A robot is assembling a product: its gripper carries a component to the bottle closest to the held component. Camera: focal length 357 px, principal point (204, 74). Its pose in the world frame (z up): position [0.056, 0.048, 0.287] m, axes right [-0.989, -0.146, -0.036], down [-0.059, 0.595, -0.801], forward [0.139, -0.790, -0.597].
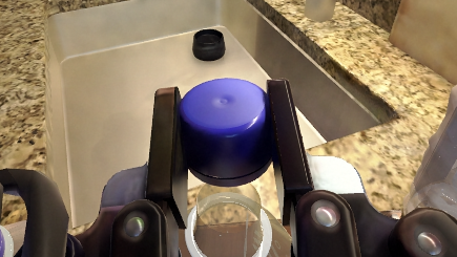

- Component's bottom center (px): (228, 152)
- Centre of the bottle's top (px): (228, 201)
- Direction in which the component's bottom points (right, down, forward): [0.10, 0.84, 0.54]
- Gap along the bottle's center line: 19.1 mm
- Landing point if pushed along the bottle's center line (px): (228, 188)

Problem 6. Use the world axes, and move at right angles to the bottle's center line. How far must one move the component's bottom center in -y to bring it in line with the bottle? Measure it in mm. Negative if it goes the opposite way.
-5.7

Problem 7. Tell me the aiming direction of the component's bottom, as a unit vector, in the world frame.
[-0.08, 0.06, -1.00]

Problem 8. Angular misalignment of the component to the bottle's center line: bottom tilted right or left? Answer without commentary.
Right

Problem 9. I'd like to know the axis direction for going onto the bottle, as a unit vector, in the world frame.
[0.00, 0.00, -1.00]

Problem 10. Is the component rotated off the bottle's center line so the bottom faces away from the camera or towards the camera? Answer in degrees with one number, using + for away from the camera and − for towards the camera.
-4

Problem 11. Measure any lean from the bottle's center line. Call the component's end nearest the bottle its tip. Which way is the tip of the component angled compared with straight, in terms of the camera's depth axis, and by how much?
Toward the camera, 4°

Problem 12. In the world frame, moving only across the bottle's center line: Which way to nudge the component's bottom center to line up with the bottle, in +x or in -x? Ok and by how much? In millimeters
0.5 mm -x

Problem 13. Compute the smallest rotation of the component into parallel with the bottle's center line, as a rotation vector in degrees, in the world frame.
[-3, -4, 0]

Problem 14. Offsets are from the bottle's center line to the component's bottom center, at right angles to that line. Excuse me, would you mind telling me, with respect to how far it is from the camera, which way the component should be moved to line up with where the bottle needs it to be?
Nearer the camera

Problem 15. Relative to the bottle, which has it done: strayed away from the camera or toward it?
away
